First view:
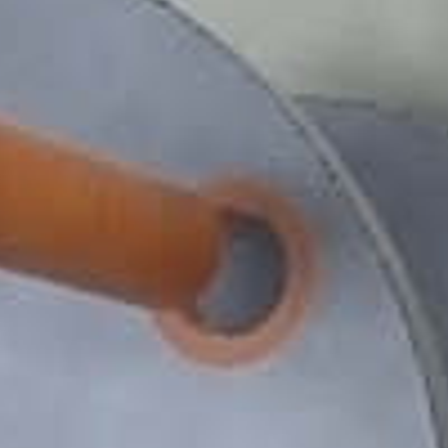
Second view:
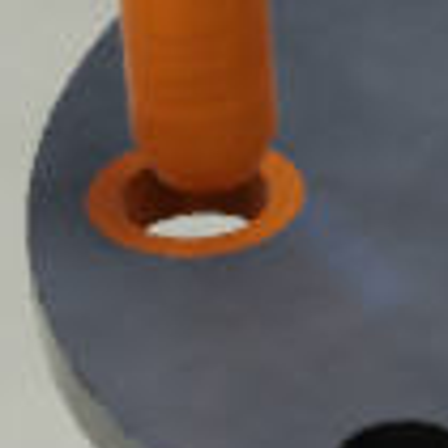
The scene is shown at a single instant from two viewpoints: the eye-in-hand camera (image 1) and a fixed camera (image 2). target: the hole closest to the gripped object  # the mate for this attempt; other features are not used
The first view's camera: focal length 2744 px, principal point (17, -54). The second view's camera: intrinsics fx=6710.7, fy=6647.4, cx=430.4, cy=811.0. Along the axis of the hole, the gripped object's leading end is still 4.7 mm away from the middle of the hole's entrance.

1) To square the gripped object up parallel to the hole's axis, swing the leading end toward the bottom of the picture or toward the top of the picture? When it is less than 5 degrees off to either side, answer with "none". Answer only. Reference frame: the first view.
none

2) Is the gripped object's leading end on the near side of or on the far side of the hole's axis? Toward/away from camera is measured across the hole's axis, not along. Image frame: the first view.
far side

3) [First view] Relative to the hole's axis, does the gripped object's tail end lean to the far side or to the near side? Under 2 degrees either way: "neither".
neither

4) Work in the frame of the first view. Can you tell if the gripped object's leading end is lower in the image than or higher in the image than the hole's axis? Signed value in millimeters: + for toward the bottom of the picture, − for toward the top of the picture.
-0.6

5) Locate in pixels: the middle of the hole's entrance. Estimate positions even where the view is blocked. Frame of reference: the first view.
(227, 272)

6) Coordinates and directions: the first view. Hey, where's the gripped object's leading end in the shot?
(182, 252)

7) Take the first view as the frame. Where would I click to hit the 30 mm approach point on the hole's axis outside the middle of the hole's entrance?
(80, 230)

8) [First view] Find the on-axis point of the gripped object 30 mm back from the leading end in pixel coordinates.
(30, 204)

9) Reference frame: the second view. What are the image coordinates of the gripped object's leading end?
(208, 164)

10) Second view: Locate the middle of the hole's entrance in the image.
(195, 196)

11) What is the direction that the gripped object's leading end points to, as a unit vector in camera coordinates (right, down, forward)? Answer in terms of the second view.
[0.05, 0.78, 0.63]

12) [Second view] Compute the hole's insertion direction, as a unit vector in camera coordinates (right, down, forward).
[0.04, 0.78, 0.62]

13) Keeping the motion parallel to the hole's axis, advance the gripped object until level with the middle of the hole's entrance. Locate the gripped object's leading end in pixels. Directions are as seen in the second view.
(211, 212)

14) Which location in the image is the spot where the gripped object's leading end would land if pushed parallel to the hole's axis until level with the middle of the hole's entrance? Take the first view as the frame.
(203, 259)
